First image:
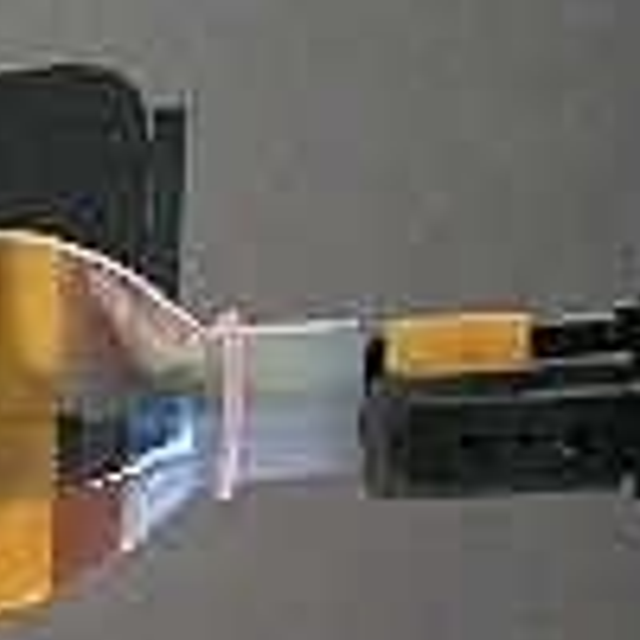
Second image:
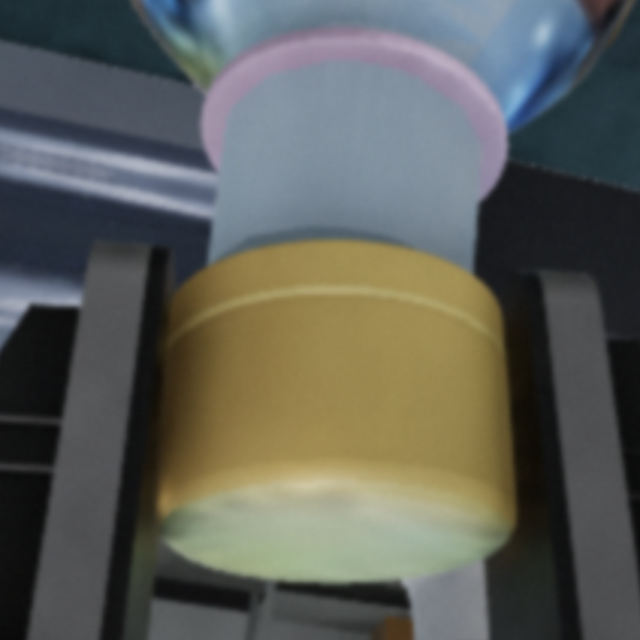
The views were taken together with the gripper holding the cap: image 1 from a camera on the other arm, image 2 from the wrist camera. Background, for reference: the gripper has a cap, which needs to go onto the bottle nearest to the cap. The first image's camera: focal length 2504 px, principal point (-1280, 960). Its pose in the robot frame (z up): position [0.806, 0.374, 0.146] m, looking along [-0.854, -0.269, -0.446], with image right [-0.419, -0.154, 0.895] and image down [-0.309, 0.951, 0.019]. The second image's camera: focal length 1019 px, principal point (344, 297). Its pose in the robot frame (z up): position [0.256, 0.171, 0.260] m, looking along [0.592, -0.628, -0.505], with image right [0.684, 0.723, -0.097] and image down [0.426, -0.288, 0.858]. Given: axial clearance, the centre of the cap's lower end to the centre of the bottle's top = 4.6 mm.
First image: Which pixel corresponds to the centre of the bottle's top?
(353, 395)
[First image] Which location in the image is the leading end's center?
(381, 411)
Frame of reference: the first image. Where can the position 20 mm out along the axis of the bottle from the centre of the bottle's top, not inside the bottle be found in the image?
(484, 386)
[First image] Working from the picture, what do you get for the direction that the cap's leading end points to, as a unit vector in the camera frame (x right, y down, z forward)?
[-0.85, -0.04, 0.53]
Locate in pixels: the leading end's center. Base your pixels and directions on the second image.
(334, 326)
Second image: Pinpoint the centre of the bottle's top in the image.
(336, 302)
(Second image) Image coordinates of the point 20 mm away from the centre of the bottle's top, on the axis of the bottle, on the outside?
(314, 490)
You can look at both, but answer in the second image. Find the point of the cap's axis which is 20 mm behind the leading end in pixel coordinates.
(333, 530)
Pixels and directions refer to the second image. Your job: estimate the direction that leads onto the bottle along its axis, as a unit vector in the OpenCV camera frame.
[0.10, -0.86, 0.51]
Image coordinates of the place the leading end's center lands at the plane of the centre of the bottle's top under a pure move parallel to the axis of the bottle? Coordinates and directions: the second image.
(339, 285)
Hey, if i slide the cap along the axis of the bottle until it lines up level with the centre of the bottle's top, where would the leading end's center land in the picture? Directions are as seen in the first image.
(351, 413)
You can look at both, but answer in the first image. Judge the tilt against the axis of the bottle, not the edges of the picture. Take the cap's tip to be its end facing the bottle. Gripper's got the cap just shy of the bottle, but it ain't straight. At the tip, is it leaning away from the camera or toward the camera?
Away
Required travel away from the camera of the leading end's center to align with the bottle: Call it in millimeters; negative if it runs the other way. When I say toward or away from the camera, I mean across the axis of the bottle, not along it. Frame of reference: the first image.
-1
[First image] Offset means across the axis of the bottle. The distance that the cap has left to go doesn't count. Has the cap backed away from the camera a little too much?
Yes
